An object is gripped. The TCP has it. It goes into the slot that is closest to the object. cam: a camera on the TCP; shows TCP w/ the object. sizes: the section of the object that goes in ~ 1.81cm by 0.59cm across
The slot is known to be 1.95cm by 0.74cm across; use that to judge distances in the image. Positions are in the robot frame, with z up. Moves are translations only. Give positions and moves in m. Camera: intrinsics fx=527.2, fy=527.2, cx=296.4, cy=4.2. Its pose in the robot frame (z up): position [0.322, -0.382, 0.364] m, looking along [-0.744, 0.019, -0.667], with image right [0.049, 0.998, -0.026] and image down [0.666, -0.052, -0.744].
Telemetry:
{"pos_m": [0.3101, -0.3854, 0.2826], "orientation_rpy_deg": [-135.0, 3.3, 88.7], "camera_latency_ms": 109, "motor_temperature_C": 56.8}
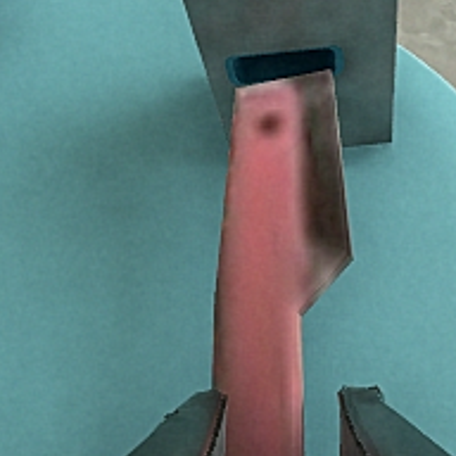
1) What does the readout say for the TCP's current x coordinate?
0.3101
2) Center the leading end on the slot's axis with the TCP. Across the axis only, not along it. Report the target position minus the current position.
[0.0000, 0.0002, -0.0017]
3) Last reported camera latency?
109 ms
